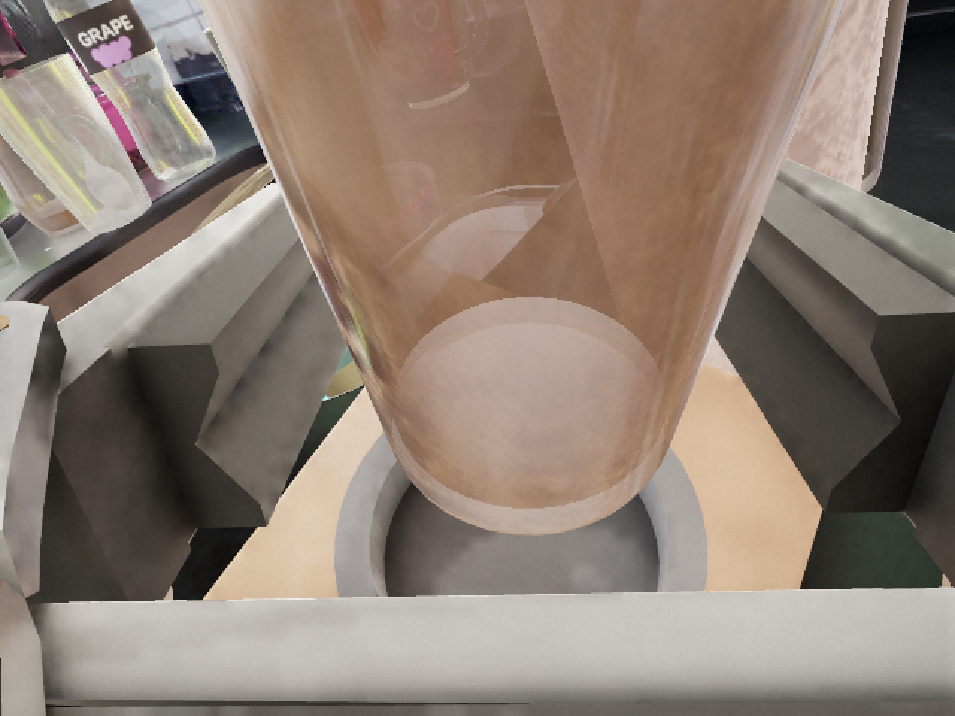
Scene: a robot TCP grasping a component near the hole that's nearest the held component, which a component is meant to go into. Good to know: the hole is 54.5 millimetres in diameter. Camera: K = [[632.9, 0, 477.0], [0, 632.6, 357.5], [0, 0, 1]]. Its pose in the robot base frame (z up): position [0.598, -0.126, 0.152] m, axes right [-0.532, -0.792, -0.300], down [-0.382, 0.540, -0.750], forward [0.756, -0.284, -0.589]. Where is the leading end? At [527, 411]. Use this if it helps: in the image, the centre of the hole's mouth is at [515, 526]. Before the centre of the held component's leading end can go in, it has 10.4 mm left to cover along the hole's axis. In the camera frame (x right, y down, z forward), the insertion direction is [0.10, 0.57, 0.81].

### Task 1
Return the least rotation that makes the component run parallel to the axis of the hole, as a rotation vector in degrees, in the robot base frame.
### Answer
[-5, -5, -2]

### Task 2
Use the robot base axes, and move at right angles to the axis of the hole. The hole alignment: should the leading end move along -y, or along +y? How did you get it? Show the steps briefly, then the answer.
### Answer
Move right ≈ -4.2 mm, along [-0.53, -0.82, -0.20]
Move farther from the camera ≈ -17.9 mm, along [0.77, -0.57, 0.29]
y: -4.2 × -0.82 + -17.9 × -0.57 = 13.6 mm
Answer: +y

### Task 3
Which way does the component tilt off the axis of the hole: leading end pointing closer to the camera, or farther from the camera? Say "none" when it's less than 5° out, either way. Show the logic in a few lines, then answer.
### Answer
If it were straight, the component would be seen about 30° from end-on
It's seen about 37° from end-on
Its rear end leans 37 - 30 = 7° farther from the camera, so its leading end points closer to the camera
Answer: Closer

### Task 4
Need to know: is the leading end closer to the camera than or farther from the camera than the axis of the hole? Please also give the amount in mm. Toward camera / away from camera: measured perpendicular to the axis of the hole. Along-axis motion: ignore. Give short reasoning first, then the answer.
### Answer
Leading end at [527, 411], hole at [515, 526]
Gap along the axis ≈ 10.4 mm
Pushed straight in, it lands at [529, 438]
Its miss has a component of 86.9 px farther from the camera
Scale that way ≈ 4.86 px/mm
Offset = 86.9 / 4.86 = 17.9 mm
Answer: Farther, 17.9 mm

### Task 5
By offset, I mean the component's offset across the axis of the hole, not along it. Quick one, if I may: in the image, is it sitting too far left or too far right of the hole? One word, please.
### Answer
right
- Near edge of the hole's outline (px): [529, 693]
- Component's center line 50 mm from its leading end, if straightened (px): [514, 205]
